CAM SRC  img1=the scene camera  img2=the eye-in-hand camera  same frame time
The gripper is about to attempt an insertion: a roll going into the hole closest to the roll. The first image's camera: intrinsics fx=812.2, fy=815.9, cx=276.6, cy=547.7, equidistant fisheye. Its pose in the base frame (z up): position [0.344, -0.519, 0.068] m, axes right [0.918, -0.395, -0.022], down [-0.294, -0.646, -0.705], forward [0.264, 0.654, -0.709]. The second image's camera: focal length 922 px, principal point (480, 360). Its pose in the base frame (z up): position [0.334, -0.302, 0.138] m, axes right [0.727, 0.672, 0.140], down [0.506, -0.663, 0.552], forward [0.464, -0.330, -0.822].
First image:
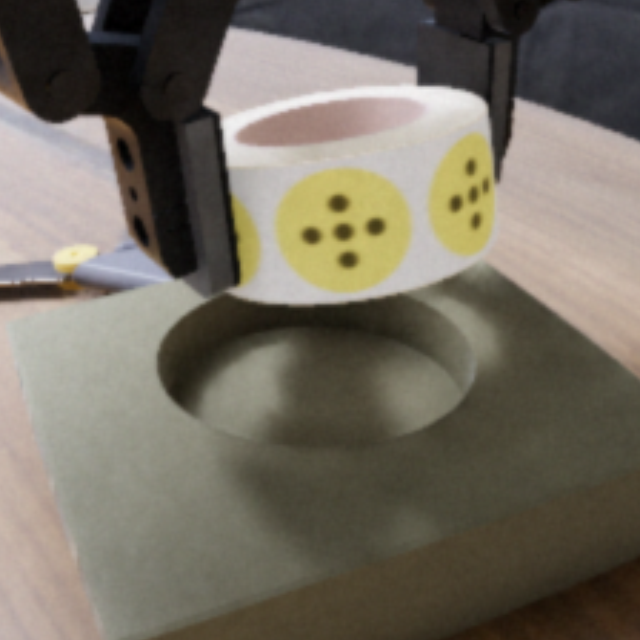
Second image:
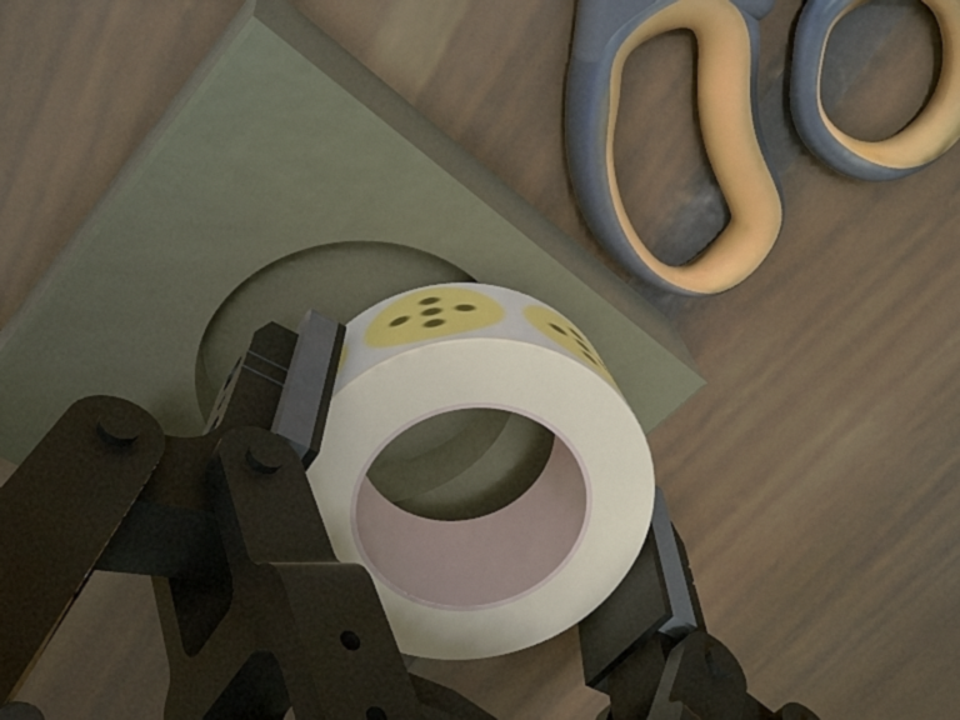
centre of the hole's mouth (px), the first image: (316, 349)
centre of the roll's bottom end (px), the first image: (351, 240)
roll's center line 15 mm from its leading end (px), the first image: (340, 175)
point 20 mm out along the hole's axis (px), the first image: (316, 263)
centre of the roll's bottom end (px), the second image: (456, 435)
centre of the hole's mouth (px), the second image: (361, 386)
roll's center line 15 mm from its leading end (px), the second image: (465, 474)
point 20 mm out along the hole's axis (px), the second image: (365, 446)
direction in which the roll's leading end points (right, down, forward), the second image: [-0.12, -0.39, 0.91]
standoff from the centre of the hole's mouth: 18.0 mm
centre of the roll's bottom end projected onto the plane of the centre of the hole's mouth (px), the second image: (446, 383)
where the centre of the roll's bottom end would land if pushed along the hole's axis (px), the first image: (349, 312)

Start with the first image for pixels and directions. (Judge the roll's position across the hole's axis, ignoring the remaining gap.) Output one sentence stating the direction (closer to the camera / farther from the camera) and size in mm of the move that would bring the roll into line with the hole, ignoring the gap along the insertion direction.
Move it 16.3 mm closer to the camera.

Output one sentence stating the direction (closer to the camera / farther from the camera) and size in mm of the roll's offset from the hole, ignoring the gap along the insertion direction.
The roll is 16.3 mm farther from the camera.

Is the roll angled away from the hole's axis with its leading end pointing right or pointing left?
right

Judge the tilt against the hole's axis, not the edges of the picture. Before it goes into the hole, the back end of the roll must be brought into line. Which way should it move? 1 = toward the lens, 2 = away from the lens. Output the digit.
1

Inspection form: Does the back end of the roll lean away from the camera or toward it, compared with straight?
The back end leans 3° away from the camera.
